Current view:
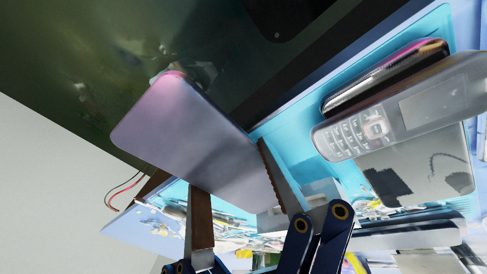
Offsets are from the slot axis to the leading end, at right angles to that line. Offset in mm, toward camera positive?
-18.0 mm
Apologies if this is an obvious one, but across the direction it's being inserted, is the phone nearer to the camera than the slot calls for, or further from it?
further
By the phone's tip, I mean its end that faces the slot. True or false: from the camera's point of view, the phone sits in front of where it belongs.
False
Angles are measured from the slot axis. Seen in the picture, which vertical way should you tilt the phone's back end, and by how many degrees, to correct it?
Down, 7°
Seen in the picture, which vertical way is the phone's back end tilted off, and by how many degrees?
Up, 7°
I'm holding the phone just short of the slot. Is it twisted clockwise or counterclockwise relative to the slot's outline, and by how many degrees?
Counterclockwise, 9 degrees.
